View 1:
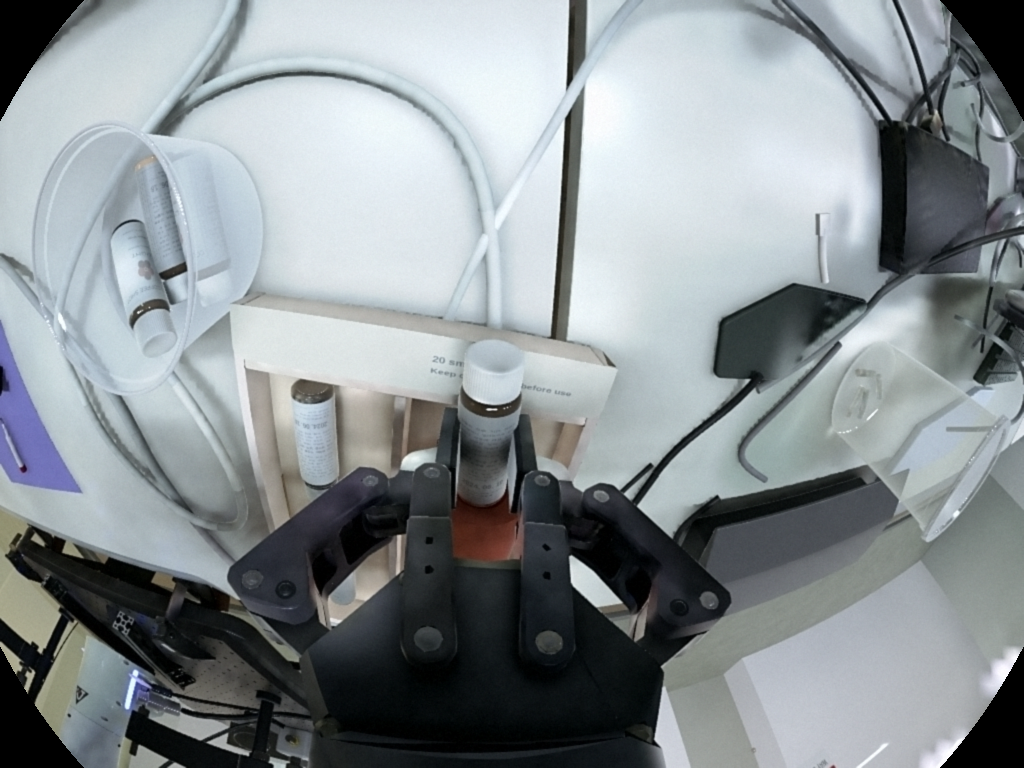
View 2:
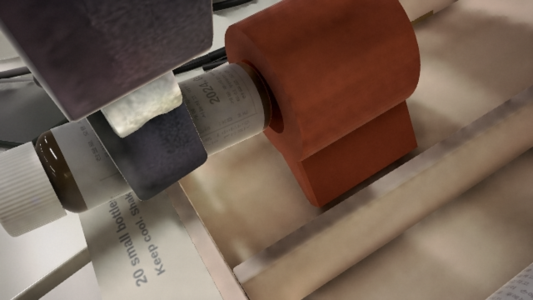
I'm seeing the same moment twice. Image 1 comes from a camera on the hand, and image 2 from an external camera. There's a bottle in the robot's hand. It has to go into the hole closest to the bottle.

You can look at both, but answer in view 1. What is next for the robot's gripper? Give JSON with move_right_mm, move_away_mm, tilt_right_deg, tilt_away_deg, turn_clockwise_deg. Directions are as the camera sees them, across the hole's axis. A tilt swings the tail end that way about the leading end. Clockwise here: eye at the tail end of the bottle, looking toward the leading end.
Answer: {"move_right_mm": -0.2, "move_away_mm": 2.3, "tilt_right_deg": 4, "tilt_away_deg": 11, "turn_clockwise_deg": 0}
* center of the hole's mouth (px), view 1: (479, 488)
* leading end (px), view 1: (480, 488)
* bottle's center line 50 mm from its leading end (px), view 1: (488, 413)
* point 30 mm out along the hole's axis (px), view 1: (490, 440)
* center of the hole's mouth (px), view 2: (261, 97)
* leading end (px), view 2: (253, 95)
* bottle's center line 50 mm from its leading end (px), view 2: (102, 156)
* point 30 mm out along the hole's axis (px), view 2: (180, 140)
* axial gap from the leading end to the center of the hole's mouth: 3 mm
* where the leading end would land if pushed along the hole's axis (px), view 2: (260, 91)
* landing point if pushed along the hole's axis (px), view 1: (479, 491)
